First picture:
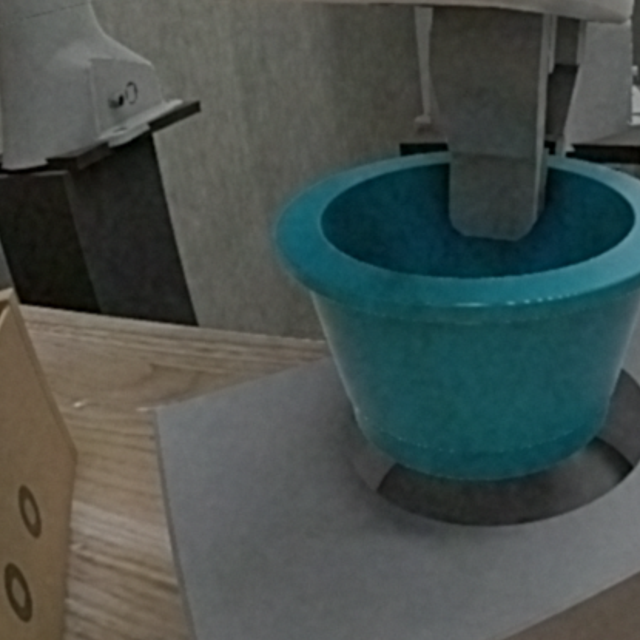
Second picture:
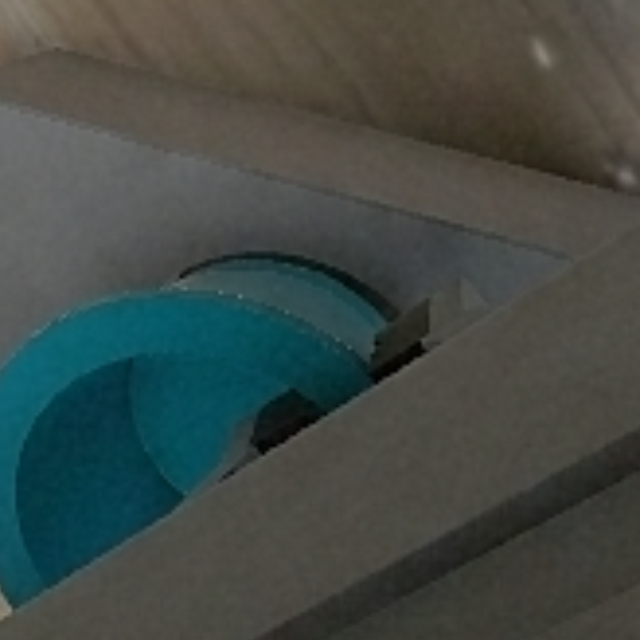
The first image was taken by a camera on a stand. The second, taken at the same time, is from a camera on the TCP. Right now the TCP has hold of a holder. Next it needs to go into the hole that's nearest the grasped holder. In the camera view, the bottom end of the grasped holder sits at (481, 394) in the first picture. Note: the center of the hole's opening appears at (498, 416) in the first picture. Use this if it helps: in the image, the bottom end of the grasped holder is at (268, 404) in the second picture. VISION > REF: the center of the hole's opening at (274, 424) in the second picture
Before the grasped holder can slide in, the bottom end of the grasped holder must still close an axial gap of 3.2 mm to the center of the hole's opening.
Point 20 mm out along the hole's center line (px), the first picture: (491, 335)
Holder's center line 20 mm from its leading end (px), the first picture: (479, 313)
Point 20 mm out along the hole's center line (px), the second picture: (241, 474)
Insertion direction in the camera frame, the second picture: [0.31, -0.38, 0.87]
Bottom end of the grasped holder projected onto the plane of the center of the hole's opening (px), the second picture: (273, 397)
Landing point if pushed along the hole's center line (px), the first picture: (482, 406)

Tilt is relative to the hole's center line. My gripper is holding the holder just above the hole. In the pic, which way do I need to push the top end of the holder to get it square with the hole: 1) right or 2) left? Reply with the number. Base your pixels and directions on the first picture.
2

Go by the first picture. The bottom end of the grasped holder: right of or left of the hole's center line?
Left

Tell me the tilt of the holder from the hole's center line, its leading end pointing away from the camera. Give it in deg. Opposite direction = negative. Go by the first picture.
1

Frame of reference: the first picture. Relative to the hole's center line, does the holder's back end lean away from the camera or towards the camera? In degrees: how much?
1° towards

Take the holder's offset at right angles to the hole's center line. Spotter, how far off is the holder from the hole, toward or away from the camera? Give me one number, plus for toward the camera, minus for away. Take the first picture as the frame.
-4 mm
